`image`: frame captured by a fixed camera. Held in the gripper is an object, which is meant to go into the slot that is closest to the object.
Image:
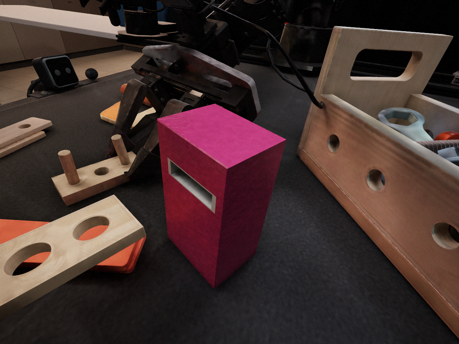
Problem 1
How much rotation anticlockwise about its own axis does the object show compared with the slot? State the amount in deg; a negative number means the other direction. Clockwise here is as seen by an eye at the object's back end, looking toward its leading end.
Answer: 8

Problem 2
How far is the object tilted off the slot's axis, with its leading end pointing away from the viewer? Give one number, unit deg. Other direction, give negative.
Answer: -2

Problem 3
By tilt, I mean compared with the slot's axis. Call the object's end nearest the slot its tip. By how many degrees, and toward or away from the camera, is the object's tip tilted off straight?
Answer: 2 degrees, toward the camera.

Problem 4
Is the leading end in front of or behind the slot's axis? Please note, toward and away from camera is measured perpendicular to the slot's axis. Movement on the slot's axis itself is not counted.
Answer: Behind

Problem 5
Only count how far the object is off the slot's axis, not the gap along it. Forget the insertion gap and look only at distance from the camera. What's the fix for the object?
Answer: Move it toward the camera.

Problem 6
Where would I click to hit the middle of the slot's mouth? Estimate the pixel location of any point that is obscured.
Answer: (189, 183)

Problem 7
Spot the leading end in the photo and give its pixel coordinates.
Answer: (129, 213)

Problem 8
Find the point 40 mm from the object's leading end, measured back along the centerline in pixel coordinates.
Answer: (10, 273)

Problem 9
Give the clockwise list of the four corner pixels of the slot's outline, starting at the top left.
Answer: (170, 160), (212, 195), (211, 209), (171, 174)

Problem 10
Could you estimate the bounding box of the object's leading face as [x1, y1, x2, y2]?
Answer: [114, 194, 146, 236]

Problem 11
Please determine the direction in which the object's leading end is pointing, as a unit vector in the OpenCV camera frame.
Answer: [0.73, -0.39, 0.56]

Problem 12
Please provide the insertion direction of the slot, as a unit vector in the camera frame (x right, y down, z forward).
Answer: [0.71, -0.37, 0.60]

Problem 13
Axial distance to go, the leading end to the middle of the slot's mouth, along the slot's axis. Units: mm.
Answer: 29.3 mm

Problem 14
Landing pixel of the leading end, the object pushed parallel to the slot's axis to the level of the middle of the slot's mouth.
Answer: (186, 185)
